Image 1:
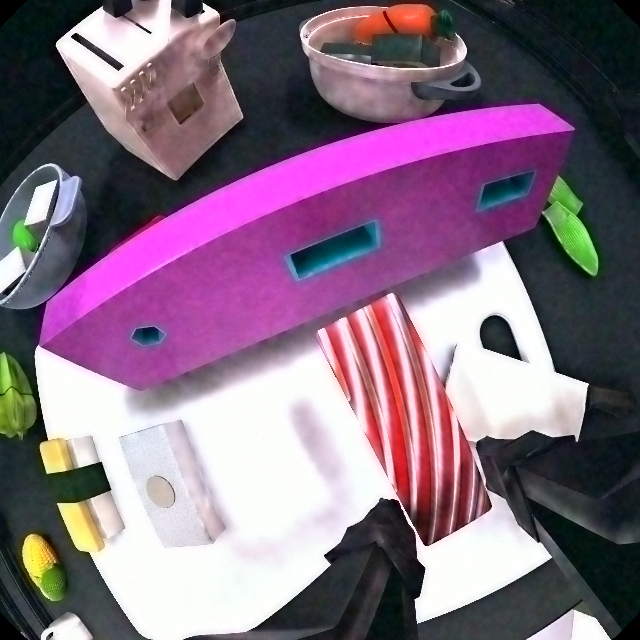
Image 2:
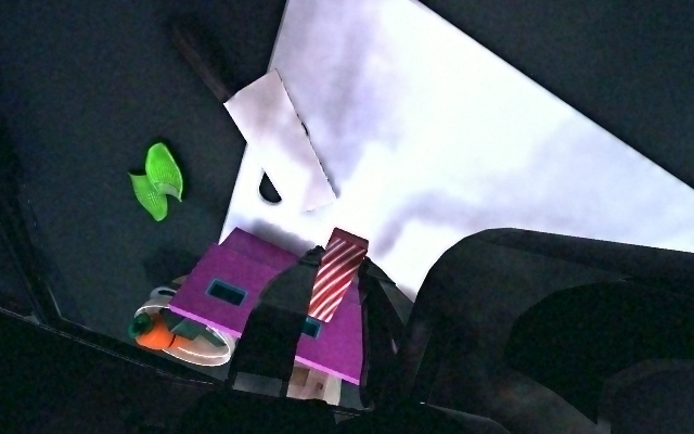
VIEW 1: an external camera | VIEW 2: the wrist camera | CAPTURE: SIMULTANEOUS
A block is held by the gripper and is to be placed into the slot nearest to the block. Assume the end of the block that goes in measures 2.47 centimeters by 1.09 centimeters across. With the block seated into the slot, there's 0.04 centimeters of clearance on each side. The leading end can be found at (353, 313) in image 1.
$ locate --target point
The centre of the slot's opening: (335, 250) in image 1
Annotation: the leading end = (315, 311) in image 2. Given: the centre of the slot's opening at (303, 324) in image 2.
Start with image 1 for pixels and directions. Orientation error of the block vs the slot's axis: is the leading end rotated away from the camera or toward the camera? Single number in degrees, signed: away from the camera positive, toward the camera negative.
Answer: -23
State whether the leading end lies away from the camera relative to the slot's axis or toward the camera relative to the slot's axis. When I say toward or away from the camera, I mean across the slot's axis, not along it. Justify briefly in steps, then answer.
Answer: Image 1: leading end at (353, 313), slot at (335, 250)
Image 2: leading end at (315, 311), slot at (303, 324)
Let g be the gap along the axis, d the offset away from image 1's camera, and s the offset to the right in image 1
s ≈ -3.1 mm
In image 1 it looks 17.6 mm out along the axis: 0.78 g + 0.63 d + 0.01 s = 17.6
In image 2 it looks -1.8 mm across the axis (down is positive): -0.59 d - 0.81 s = -1.8
Solving: g = 16.7 mm, d = 7.3 mm
So: Away
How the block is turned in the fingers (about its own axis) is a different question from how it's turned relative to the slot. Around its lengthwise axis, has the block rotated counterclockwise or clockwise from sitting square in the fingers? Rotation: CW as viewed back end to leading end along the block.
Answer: Clockwise
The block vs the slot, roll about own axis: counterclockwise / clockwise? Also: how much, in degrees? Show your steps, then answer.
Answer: Across its leading end, its midline runs from (314, 333) to (391, 293)
Matched to the slot, that would run from (314, 333) to (392, 293)
So it's rolled about 1° clockwise
So: Clockwise, 1°
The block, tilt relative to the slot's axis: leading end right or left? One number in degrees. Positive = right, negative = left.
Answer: -2
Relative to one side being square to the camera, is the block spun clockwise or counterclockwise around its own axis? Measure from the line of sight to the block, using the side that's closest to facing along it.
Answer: Clockwise
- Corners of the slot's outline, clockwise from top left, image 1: (288, 255), (374, 221), (377, 247), (299, 279)
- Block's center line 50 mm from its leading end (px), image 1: (428, 464)
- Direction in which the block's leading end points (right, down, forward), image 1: [-0.45, -0.89, 0.10]
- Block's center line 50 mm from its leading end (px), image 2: (337, 266)
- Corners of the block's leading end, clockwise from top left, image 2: (302, 300), (331, 312), (328, 323), (298, 311)
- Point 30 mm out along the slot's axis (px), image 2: (313, 316)
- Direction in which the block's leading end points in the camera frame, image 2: [-0.36, 0.79, 0.49]
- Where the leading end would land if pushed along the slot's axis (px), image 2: (309, 316)
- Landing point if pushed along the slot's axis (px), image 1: (332, 269)
